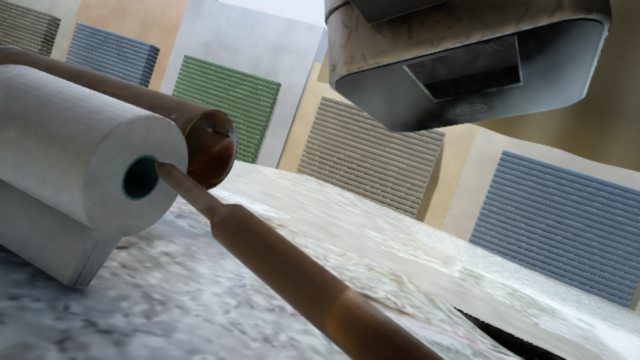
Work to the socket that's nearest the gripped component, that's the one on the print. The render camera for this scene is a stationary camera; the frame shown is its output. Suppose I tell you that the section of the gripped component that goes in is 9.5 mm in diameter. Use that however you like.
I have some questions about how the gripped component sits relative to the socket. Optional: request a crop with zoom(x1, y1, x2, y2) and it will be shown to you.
zoom(90, 30, 290, 230)
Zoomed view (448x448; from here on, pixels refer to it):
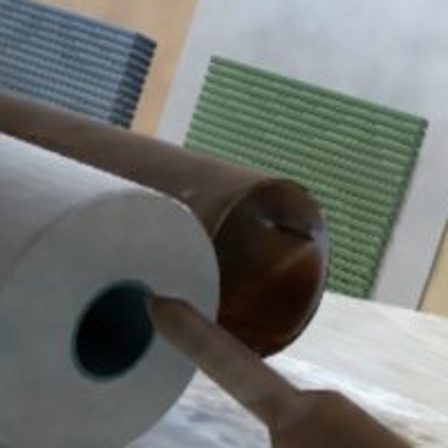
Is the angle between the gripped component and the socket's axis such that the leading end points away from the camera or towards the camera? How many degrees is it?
Away, 9 degrees
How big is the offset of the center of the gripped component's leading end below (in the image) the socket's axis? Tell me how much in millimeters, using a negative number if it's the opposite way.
-5
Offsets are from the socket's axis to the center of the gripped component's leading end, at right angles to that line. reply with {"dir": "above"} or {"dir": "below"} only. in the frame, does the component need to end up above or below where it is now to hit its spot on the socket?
{"dir": "below"}
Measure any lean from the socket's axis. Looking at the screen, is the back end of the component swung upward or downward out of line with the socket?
downward
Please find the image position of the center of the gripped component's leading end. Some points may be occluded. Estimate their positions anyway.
(141, 292)
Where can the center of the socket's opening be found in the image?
(117, 331)
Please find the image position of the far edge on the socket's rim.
(148, 343)
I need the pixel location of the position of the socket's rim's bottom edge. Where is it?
(94, 376)
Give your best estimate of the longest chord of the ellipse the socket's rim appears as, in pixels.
100 px
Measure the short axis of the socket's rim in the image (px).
70 px
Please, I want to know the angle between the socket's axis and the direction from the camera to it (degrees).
48 degrees
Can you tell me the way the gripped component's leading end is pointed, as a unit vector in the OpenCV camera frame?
[-0.74, -0.46, 0.49]
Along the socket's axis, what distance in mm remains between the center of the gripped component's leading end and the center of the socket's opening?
1 mm
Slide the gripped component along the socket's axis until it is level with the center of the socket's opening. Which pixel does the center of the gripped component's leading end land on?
(132, 288)
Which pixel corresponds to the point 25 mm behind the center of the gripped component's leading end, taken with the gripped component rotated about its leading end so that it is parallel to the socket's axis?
(313, 365)
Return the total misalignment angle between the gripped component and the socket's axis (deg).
14 degrees
